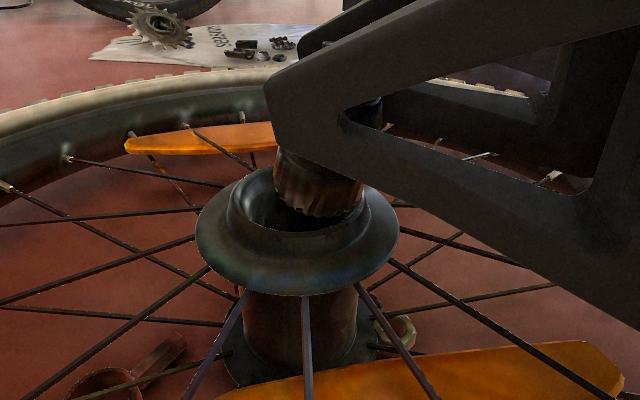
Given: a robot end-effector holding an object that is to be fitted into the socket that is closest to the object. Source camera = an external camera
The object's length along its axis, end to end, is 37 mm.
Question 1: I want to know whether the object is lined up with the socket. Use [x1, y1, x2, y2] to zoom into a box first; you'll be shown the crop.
[190, 80, 510, 400]
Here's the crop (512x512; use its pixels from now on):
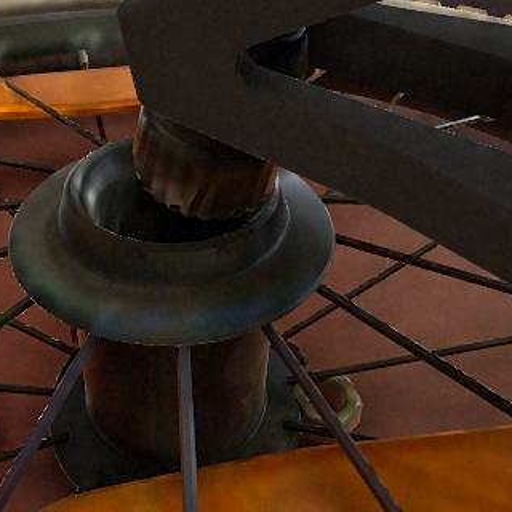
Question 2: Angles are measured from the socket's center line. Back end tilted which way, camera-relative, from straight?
Toward the camera.
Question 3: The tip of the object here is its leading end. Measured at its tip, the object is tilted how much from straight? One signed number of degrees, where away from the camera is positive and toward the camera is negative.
+9.6°
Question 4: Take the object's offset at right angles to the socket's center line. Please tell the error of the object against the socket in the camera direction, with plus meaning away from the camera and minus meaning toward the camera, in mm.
-4.7 mm
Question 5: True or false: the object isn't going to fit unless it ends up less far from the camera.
False
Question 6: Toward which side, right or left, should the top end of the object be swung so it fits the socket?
left
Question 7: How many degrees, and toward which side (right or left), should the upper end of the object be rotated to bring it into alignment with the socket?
10.0° to the left
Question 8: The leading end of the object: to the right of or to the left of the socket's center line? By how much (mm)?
4.9 mm right
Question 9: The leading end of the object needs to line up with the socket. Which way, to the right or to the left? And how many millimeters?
4.9 mm left
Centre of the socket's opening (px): (173, 180)
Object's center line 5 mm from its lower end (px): (207, 152)
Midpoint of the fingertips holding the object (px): (156, 13)
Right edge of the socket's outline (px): (269, 180)
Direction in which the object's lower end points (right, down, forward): [-0.20, 0.71, 0.68]
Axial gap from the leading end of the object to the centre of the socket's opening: 4.1 mm
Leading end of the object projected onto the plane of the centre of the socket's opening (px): (201, 195)
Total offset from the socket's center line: 6.8 mm
